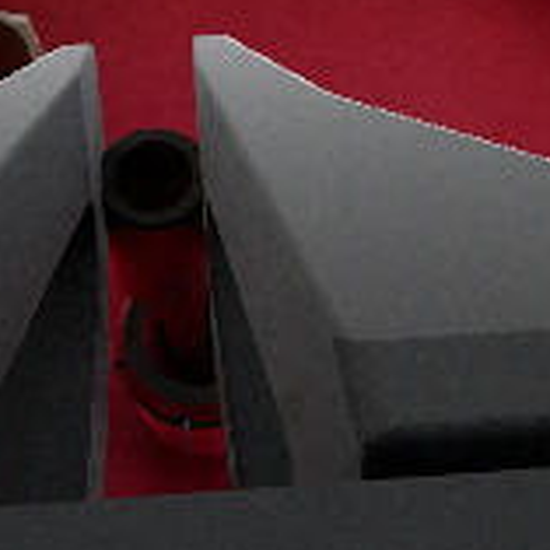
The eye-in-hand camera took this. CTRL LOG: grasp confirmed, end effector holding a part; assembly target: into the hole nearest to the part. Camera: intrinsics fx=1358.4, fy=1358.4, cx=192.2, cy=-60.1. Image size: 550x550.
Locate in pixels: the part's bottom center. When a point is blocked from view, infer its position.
(162, 260)
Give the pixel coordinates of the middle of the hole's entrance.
(197, 330)
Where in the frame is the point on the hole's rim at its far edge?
(190, 277)
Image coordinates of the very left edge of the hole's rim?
(141, 337)
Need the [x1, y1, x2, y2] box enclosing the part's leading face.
[109, 212, 216, 310]
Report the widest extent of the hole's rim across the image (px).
112
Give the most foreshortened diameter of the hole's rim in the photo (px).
107
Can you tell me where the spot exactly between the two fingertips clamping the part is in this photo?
(149, 110)
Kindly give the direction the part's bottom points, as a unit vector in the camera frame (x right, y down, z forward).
[0.04, 0.64, 0.77]
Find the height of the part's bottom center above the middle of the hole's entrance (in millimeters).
6
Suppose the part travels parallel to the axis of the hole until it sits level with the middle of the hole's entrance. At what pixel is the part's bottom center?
(166, 287)
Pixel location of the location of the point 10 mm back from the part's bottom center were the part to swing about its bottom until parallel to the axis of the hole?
(156, 212)
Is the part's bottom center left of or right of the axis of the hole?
Left
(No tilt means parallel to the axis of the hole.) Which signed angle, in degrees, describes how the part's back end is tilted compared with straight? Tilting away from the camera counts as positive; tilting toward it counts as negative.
+3°
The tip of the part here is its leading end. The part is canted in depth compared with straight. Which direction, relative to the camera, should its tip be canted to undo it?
Away from the camera
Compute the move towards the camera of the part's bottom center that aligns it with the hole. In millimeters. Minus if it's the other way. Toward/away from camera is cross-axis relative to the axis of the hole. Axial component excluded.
4
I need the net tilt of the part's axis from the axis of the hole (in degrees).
4
